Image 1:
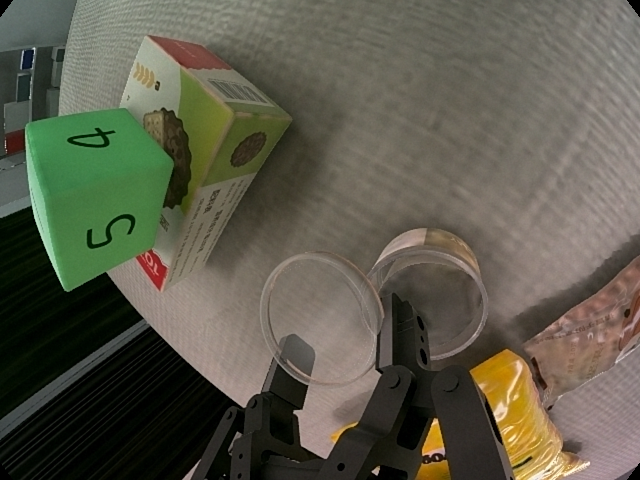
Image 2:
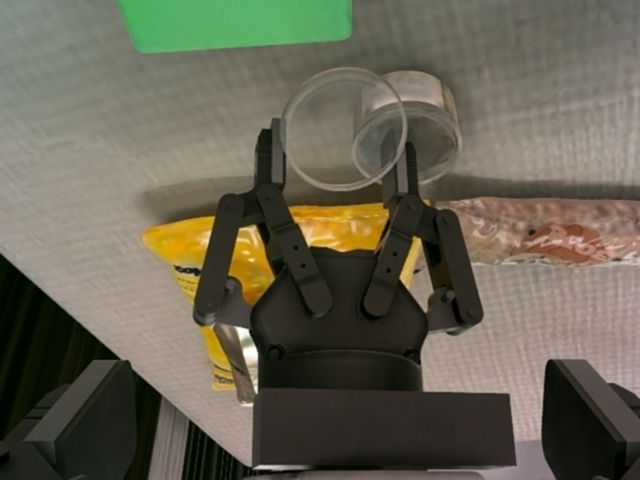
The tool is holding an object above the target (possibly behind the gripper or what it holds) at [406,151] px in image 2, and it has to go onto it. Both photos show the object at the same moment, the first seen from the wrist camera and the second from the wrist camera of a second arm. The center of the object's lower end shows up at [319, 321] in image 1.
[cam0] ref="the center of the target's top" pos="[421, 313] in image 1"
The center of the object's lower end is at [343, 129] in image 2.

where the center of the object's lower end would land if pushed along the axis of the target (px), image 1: [329, 306]
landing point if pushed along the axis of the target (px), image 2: [343, 112]
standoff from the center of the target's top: 12.1 mm
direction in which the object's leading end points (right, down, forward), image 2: [-0.13, -0.51, 0.85]
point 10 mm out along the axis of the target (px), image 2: [407, 164]
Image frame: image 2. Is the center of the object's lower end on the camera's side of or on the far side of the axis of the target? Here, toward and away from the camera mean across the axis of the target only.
camera's side
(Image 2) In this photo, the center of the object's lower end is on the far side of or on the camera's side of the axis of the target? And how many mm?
30.1 mm to the camera's side
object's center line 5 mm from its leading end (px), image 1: [312, 323]
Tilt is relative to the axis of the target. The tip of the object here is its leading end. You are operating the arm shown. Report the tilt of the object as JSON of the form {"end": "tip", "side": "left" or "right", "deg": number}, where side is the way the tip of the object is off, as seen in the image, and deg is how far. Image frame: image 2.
{"end": "tip", "side": "left", "deg": 10}
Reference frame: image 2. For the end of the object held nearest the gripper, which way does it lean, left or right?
right
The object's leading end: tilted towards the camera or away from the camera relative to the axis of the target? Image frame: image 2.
away
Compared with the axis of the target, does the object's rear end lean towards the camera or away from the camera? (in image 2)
towards
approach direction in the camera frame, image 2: [0.01, -0.79, 0.62]
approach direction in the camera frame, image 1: [0.42, -0.35, 0.84]
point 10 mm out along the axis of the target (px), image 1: [418, 327]
